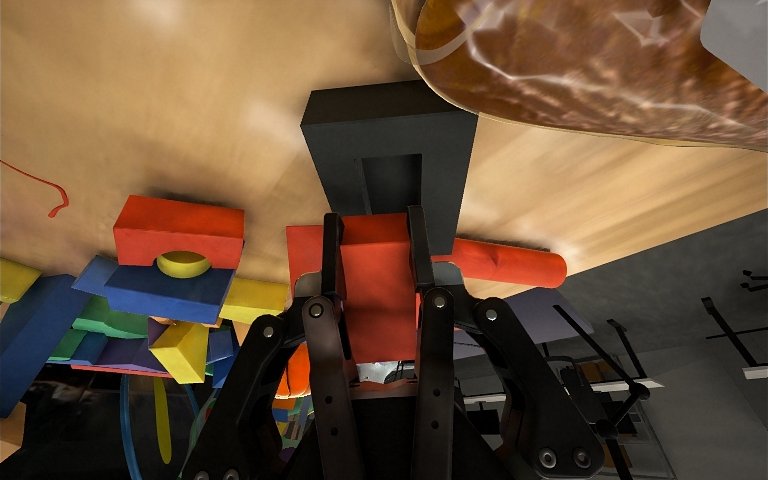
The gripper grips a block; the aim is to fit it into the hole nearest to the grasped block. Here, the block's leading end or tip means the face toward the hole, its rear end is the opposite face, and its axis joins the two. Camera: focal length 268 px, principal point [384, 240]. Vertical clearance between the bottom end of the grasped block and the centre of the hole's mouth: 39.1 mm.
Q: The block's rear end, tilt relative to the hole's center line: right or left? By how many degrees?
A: Right, 3°
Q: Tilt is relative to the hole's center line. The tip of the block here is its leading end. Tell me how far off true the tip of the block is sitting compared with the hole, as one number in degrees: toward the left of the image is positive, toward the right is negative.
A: 3°
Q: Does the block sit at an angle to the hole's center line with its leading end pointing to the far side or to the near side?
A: Far side
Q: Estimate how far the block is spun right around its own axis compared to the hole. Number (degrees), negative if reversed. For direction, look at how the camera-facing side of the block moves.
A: 3
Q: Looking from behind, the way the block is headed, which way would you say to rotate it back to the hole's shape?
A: Counterclockwise.
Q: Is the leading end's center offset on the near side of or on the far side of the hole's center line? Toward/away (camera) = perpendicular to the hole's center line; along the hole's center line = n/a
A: Far side
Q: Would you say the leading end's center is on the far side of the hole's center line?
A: Yes
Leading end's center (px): [378, 270]
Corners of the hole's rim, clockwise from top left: [354, 158], [422, 153], [420, 236], [371, 239]
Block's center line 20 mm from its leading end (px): [379, 289]
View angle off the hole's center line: 46°
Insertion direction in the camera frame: [0.00, -0.81, 0.59]
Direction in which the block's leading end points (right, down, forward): [-0.05, -0.43, 0.90]
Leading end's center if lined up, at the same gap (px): [393, 253]
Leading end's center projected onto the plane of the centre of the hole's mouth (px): [378, 222]
